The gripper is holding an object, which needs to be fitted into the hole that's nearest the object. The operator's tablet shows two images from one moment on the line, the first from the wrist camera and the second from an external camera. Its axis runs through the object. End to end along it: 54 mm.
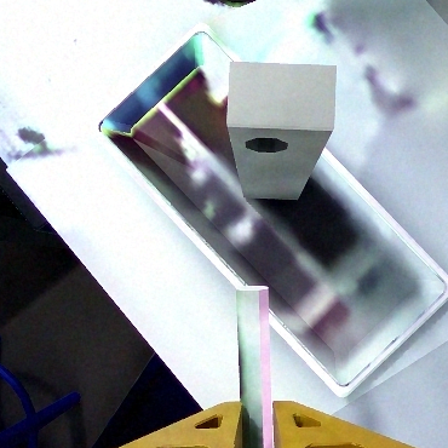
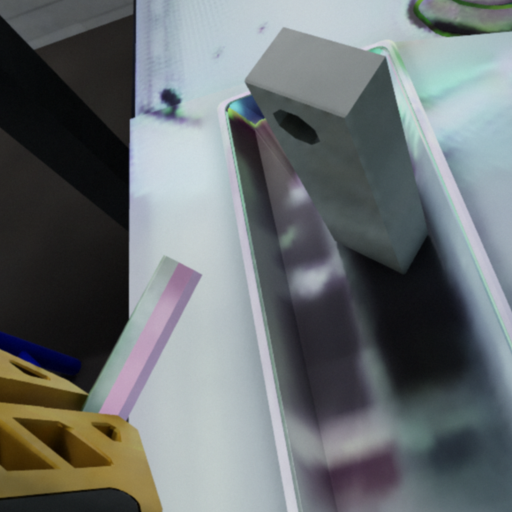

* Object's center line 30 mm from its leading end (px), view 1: (256, 412)
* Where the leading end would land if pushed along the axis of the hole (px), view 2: (284, 117)
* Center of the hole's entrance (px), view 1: (266, 145)

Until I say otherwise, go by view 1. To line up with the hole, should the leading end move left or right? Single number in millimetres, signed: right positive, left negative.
2

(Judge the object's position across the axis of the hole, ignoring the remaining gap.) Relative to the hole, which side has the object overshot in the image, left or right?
Left
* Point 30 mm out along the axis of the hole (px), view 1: (261, 269)
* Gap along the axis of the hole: 35 mm

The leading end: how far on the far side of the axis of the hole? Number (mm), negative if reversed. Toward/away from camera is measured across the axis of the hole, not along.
-2

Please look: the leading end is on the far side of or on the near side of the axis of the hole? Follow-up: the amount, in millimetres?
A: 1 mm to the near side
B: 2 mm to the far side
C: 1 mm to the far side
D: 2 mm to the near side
D
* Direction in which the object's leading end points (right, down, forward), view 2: [0.44, -0.87, 0.22]
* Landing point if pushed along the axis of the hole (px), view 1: (258, 141)
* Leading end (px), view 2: (182, 264)
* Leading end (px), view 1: (252, 288)
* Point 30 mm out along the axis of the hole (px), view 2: (210, 253)
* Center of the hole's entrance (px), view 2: (296, 127)

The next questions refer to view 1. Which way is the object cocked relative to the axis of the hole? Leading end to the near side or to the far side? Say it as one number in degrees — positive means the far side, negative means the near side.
-6

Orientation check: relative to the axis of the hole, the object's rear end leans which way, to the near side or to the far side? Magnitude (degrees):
Far side, 6 degrees
